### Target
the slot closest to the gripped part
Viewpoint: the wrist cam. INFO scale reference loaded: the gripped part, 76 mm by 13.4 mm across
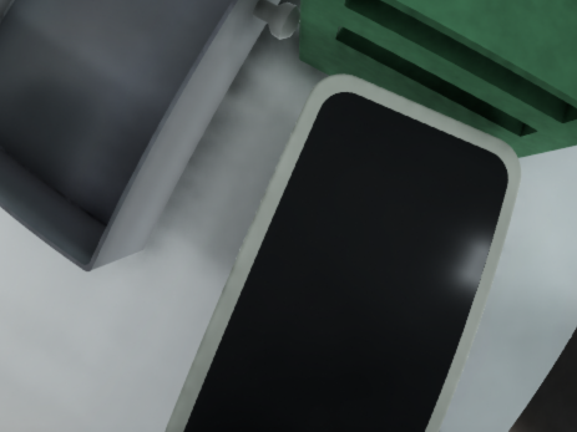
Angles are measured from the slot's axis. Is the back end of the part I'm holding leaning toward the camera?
Yes.

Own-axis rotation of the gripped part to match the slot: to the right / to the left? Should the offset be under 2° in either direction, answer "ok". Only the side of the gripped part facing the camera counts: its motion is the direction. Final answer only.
ok

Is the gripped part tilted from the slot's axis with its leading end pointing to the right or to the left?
Left

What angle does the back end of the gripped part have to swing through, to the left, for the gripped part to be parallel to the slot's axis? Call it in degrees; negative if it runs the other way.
6
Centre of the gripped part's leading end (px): (425, 114)
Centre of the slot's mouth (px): (436, 84)
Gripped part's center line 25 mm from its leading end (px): (401, 182)
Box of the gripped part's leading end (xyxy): [335, 69, 514, 152]

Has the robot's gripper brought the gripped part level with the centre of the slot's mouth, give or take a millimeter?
No
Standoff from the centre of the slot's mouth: 11.3 mm
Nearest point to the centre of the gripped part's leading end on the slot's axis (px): (423, 113)
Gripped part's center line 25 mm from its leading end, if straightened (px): (393, 180)
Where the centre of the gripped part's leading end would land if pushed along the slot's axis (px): (438, 85)
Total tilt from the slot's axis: 9°
